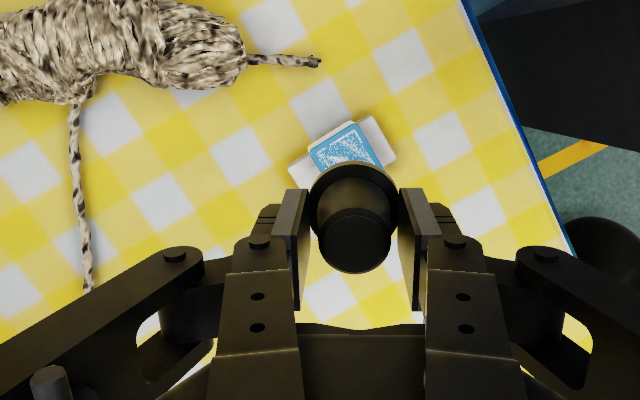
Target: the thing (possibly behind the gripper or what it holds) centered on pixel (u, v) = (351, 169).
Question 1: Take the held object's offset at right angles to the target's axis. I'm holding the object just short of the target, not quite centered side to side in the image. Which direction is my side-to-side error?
Leftward.
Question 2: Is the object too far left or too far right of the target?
left
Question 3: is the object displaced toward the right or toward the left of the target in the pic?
toward the left
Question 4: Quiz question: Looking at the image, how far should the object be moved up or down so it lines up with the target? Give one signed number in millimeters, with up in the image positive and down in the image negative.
-9.8 mm
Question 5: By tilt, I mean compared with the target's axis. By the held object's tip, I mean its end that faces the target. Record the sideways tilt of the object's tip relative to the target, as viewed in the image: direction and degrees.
Right, 9°
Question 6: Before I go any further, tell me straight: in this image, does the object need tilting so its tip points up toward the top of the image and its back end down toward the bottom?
No
